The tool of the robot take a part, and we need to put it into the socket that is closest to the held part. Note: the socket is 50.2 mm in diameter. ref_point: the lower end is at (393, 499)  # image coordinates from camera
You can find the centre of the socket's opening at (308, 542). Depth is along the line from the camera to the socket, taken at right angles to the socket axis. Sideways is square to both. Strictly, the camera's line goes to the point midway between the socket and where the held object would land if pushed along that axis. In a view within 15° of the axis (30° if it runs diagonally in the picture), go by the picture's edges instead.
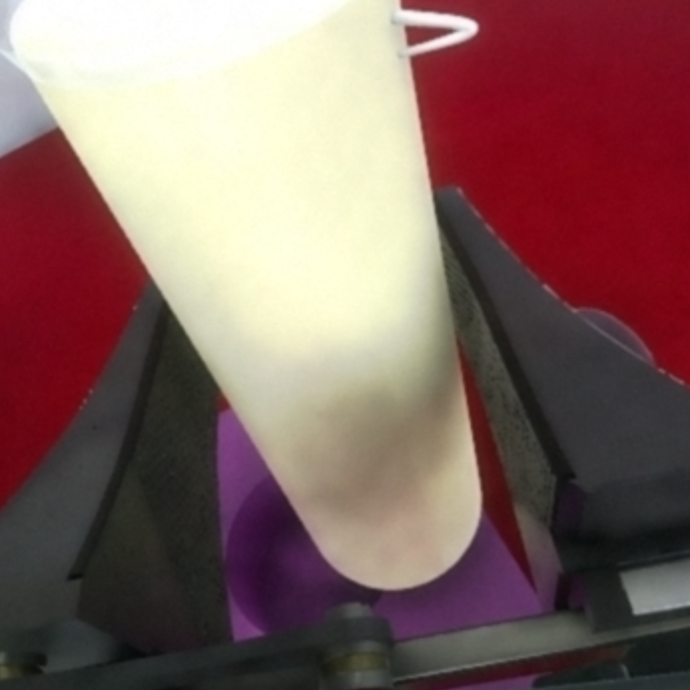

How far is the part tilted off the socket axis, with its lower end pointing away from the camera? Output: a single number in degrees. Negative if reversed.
-4

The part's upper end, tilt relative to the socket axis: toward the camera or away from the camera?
away

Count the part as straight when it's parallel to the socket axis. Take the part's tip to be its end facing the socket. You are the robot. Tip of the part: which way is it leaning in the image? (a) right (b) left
b

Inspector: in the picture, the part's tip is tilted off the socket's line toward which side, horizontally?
Left

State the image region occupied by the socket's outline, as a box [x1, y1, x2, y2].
[225, 458, 396, 643]

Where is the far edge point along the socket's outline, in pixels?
(271, 473)

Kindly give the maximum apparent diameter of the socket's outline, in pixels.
189 px

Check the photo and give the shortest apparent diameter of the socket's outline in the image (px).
166 px

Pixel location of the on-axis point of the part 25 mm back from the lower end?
(377, 455)

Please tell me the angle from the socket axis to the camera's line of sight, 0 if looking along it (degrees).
23°

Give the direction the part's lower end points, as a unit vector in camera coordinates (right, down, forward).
[0.23, 0.71, 0.67]

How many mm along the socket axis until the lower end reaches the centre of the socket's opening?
5 mm

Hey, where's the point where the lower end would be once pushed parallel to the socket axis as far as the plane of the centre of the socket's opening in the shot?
(396, 505)

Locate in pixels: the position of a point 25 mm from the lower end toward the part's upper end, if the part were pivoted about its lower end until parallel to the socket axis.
(377, 463)

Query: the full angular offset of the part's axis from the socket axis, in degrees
5°
